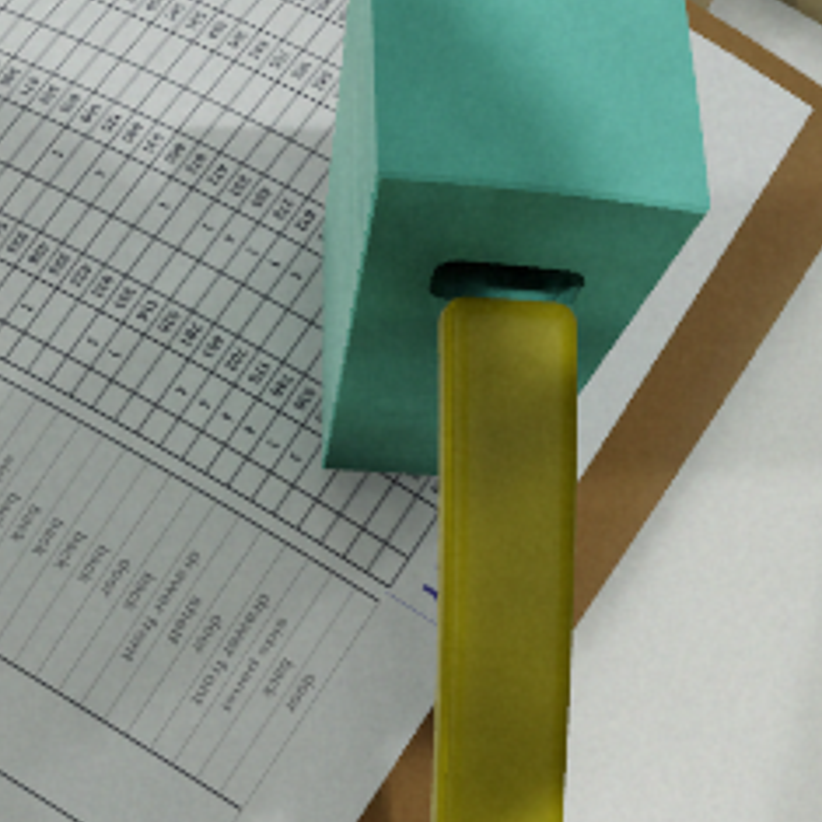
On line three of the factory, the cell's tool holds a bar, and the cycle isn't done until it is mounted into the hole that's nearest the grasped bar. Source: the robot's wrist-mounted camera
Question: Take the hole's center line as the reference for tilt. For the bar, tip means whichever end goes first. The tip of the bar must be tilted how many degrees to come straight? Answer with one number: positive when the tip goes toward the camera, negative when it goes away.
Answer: -14°
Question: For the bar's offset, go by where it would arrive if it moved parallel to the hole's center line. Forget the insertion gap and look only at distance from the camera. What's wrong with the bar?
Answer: Too far from the camera.
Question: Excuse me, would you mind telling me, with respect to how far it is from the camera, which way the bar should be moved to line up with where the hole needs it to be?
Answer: Nearer the camera
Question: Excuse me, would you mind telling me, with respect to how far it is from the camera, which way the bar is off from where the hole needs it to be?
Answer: Too far from the camera
